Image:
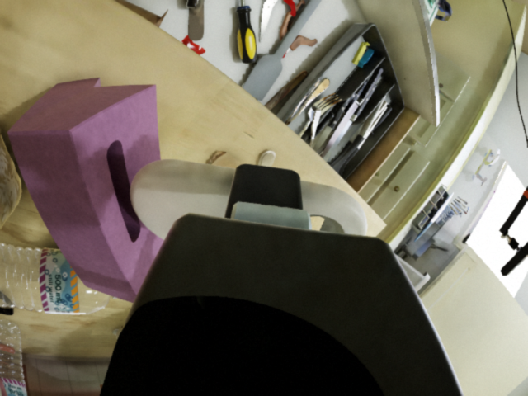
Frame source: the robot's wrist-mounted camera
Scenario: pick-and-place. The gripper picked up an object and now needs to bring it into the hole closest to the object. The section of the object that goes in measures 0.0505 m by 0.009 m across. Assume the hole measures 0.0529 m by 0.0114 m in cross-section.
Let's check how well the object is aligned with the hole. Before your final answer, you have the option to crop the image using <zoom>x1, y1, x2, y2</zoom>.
<zoom>20, 100, 230, 310</zoom>
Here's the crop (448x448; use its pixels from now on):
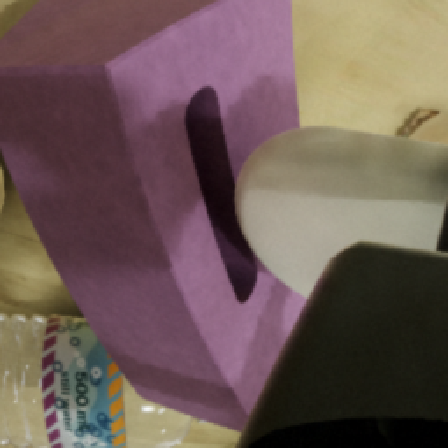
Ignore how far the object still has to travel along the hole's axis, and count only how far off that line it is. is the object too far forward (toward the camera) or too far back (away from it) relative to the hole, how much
too far back, 5.2 mm
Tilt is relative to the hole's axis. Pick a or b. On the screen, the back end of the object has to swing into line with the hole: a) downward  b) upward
b
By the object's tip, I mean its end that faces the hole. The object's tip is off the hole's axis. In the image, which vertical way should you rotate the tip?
Down
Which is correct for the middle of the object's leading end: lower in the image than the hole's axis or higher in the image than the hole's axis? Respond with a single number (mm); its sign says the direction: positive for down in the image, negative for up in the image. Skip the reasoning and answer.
+0.6
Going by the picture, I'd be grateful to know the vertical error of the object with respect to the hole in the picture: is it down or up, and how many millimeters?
Down, 0.6 mm
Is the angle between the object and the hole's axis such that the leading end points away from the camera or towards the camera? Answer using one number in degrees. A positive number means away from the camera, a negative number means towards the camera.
+2
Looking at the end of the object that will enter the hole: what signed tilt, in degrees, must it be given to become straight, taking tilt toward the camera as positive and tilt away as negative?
2°
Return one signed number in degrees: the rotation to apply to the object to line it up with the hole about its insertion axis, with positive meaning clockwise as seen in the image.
6
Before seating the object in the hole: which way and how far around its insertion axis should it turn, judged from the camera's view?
clockwise 6°
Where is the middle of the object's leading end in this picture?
(241, 213)
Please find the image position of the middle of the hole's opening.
(224, 207)
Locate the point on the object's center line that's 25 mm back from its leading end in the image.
(345, 237)
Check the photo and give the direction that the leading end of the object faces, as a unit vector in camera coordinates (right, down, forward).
[-0.98, -0.18, 0.00]
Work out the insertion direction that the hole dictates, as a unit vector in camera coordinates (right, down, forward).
[-0.99, -0.14, -0.04]
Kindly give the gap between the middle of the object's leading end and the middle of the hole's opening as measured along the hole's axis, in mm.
1.7 mm
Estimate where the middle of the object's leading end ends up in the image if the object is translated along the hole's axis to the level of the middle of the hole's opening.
(235, 212)
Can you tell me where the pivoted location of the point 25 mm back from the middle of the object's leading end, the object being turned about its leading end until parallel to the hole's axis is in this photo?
(347, 231)
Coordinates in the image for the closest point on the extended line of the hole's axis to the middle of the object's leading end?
(230, 209)
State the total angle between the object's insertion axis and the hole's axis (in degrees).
3°
